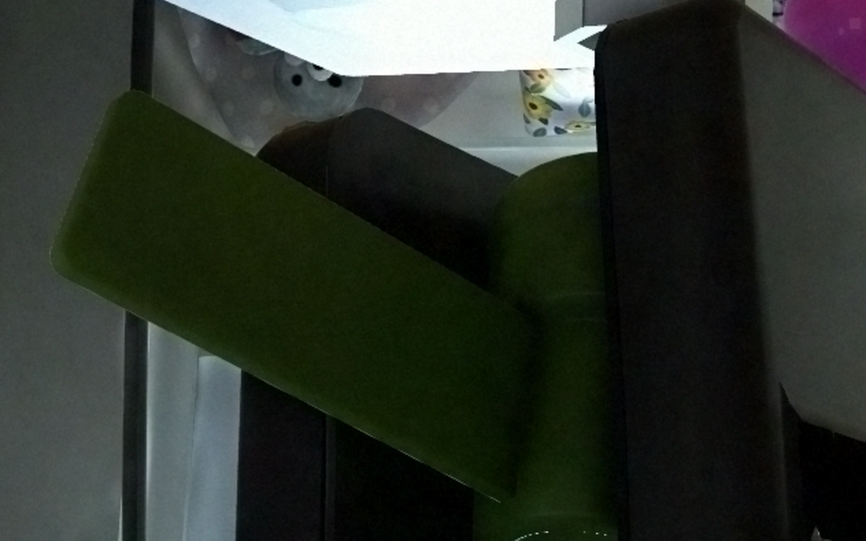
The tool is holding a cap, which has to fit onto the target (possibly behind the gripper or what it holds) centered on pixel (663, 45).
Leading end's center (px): [654, 233]
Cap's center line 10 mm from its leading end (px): [624, 392]
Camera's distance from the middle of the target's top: 11.2 cm
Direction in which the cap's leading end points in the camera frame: [0.12, -0.78, 0.61]
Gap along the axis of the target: 10.8 mm
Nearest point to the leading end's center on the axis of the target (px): [659, 232]
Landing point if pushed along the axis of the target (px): [658, 48]

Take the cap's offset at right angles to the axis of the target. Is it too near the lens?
No

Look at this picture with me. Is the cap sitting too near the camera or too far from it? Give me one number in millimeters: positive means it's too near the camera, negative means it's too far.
-0.7 mm

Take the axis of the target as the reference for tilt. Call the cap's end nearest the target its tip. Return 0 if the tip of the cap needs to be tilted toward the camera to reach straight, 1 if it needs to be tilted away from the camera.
0

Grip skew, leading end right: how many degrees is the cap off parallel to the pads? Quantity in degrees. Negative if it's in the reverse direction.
5

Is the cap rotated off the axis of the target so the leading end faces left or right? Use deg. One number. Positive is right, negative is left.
8

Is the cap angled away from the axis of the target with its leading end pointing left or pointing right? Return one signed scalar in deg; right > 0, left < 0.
8
